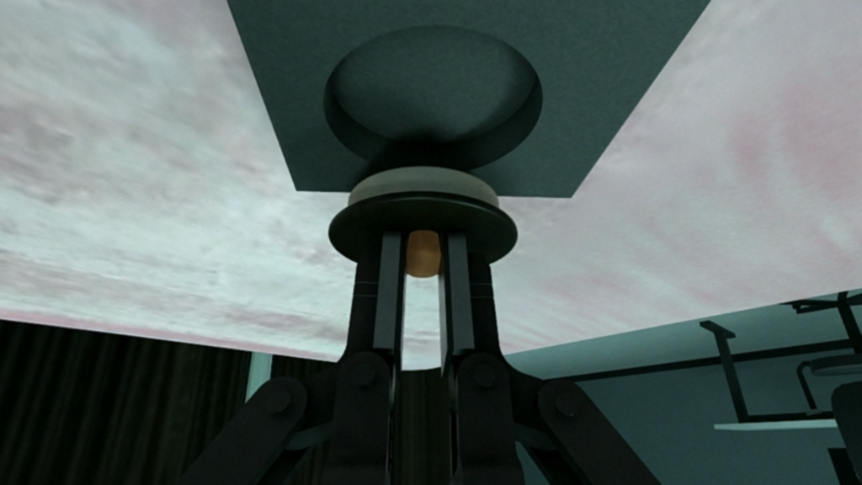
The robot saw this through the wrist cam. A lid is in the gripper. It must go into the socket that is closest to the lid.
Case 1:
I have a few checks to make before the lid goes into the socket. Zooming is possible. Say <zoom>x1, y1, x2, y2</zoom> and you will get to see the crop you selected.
<zoom>210, 0, 570, 360</zoom>
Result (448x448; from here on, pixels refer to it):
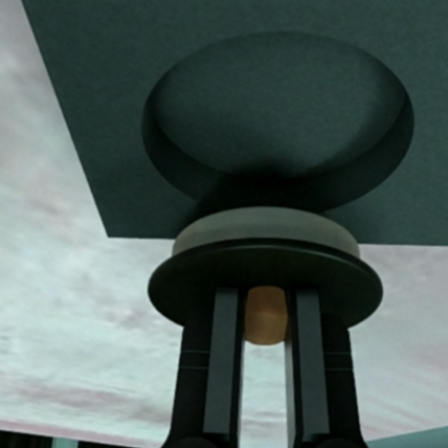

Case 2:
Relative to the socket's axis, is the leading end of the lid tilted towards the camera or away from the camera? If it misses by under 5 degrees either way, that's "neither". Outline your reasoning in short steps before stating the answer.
If it were straight, the lid would be seen about 61° from end-on
It's seen about 62° from end-on
Its back end leans 62 - 61 = 1° away from the camera, so its leading end points towards the camera
Answer: neither

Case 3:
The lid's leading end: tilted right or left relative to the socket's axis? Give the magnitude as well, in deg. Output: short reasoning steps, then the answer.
Leading end at (266, 256)
20 mm back along its center line: (265, 327)
If it were straight, that would be at (267, 326)
The difference has a component of 1.8 px left
At about 4.01 px/mm, that's 1.8 / 4.01 = 0.4 mm
Its back end leans asin(0.4 / 20) = 1° that way, so its leading end points right
Answer: Right, 1 degree

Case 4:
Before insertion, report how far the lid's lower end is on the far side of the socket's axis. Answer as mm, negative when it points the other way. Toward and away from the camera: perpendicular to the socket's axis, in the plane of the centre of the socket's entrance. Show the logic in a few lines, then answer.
Leading end at (266, 256), socket at (277, 144)
Gap along the axis ≈ 13.2 mm
Pushed straight in, it lands at (265, 214)
Its miss has a component of 69.3 px away from the camera
Scale that way ≈ 2.42 px/mm
Offset = 69.3 / 2.42 = 28.6 mm
Answer: 28.6

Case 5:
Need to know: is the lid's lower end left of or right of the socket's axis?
Left

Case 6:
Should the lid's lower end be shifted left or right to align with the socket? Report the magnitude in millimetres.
Right, 3.3 mm
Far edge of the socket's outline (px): (277, 217)
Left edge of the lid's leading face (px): (173, 256)
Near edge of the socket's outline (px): (277, 30)
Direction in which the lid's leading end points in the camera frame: [0.00, -0.92, 0.40]
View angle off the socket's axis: 50 degrees
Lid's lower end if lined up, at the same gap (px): (278, 192)
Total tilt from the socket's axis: 2 degrees
